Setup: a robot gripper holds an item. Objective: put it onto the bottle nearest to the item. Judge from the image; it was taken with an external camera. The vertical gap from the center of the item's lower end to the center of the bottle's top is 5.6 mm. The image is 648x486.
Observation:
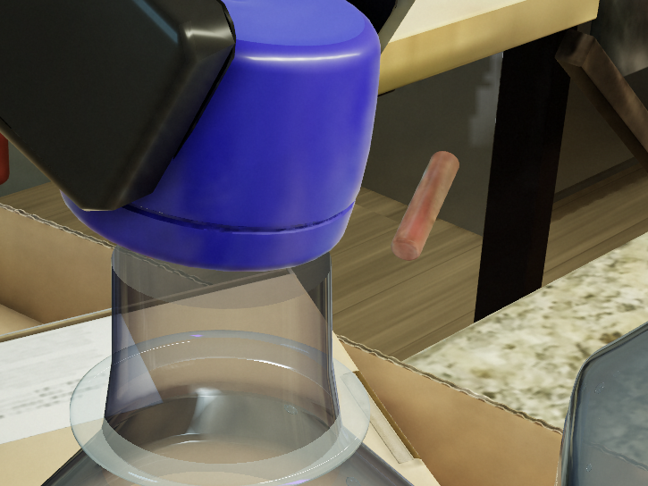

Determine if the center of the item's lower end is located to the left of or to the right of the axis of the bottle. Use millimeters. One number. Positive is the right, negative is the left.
-2

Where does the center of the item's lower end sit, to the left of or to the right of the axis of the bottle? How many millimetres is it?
left, 2 mm
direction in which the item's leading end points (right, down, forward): [-0.23, 0.82, 0.52]
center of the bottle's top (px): (222, 256)
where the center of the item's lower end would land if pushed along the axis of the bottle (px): (205, 255)
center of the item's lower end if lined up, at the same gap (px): (221, 207)
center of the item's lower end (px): (204, 206)
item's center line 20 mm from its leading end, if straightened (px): (202, 11)
